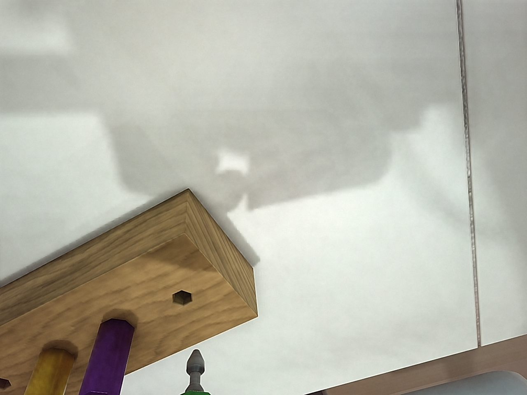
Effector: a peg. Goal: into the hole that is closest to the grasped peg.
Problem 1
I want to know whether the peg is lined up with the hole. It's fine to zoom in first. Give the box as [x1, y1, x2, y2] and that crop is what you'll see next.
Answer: [60, 175, 280, 395]
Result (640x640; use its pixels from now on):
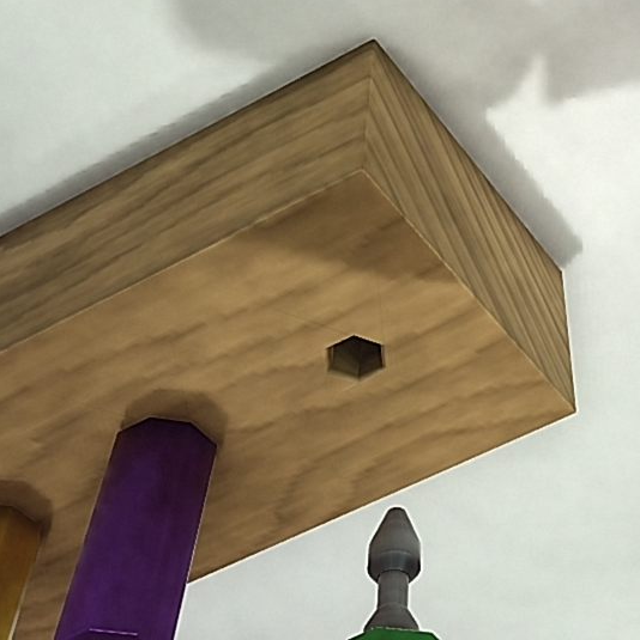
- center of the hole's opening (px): (355, 359)
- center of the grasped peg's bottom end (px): (396, 511)
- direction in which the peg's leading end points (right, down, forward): [-0.10, -0.50, 0.86]
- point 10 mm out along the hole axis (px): (349, 431)
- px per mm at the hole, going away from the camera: 6.3
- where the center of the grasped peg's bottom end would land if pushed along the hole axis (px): (405, 304)

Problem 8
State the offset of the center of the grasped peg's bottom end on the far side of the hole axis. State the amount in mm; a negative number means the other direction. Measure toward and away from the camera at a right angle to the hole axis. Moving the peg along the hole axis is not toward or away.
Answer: -9

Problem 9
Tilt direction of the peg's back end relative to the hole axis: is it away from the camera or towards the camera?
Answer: towards

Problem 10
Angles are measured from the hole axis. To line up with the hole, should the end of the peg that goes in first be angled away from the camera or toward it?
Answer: toward
